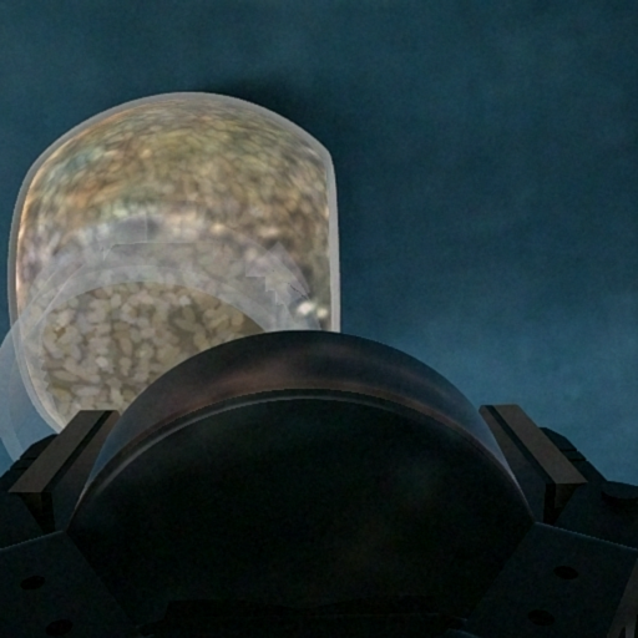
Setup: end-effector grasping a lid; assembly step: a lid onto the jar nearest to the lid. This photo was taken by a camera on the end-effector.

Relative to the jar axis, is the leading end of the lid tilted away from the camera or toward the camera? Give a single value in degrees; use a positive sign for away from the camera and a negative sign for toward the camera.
+7

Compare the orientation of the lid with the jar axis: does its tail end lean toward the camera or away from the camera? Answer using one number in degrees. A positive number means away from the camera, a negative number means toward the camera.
-7
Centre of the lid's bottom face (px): (301, 524)
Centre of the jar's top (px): (156, 414)
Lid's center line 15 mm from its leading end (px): (303, 588)
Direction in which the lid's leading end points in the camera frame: [-0.04, -0.33, 0.94]
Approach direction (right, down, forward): [-0.03, -0.44, 0.90]
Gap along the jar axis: 28.2 mm
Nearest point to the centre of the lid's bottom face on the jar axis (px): (126, 515)
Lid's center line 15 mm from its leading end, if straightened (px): (301, 598)
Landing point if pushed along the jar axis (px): (300, 423)
